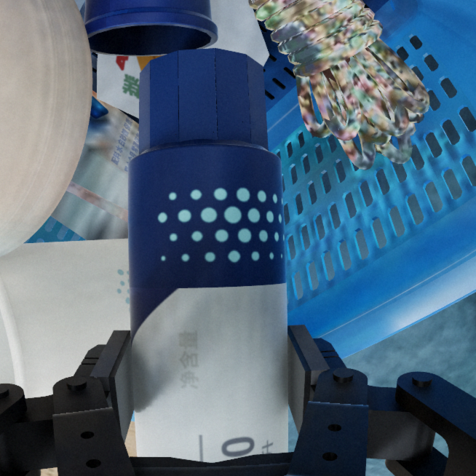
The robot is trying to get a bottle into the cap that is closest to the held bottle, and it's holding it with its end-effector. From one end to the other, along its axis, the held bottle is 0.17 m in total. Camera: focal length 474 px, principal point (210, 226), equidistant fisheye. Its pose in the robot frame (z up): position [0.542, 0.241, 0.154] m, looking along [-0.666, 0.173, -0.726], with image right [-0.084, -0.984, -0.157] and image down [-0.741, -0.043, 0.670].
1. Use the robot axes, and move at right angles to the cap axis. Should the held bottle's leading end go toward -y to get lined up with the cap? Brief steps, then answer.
Move to the right ≈ -18.0 mm, along [-0.10, -0.97, -0.23]
Move away from the viewer ≈ 2.4 mm, along [-0.54, 0.24, -0.80]
y: -18.0 × -0.97 + 2.4 × 0.24 = 18.0 mm
Final answer: no

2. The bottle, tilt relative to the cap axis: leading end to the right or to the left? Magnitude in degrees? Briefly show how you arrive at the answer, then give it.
Leading end at (202, 75)
50 mm back along its center line: (205, 223)
If it were straight, that would be at (206, 222)
The difference has a component of 3.0 px to the left
At about 3.06 px/mm, that's 3.0 / 3.06 = 1.0 mm
Its back end leans asin(1.0 / 50) = 1° that way, so its leading end points to the right
Final answer: 1° right

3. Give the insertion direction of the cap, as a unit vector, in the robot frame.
[0.84, 0.05, -0.55]

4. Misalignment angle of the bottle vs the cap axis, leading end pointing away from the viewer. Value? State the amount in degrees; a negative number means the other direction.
14

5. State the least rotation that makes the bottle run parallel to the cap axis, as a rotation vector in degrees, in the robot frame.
[-1, -14, -2]

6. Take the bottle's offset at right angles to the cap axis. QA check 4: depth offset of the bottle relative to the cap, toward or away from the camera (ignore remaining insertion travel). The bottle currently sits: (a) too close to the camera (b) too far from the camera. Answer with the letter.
a

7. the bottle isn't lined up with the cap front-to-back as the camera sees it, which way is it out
forward, toward the camera

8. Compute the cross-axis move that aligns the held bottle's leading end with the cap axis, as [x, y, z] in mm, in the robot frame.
[0.4, 18.0, 2.2]

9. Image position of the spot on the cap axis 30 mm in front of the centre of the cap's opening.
(150, 128)

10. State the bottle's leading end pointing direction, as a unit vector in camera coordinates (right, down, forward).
[-0.03, -1.00, 0.09]

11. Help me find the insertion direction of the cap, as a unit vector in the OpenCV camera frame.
[-0.03, -0.99, -0.15]

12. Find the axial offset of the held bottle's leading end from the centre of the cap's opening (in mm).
12.8

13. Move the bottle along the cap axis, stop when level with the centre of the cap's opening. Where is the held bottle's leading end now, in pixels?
(201, 38)
